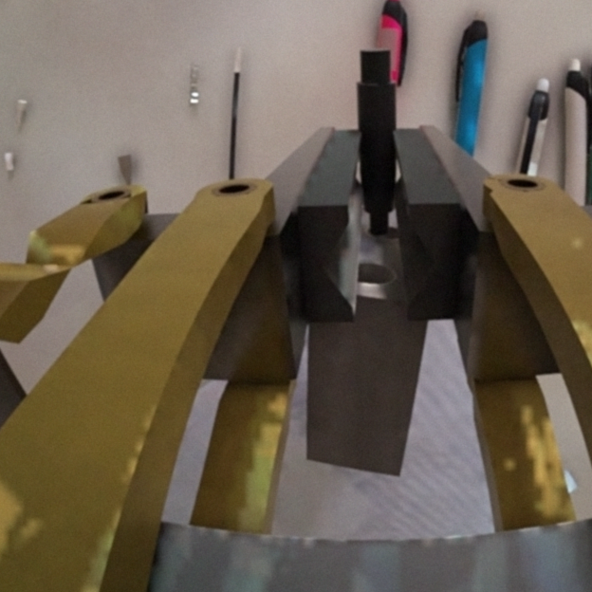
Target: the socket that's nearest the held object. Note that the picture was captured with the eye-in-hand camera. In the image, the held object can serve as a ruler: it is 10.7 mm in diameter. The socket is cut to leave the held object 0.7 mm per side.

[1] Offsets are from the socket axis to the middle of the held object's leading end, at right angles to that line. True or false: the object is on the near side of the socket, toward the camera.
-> True

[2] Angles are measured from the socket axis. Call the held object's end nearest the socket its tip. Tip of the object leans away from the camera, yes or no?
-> Yes

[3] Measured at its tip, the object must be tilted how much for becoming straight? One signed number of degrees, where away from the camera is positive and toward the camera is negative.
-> -7°

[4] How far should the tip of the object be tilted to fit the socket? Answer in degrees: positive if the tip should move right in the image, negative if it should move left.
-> -6°

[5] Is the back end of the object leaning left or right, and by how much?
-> Left, 6°

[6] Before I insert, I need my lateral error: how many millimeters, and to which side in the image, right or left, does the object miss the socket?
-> 2.3 mm, left
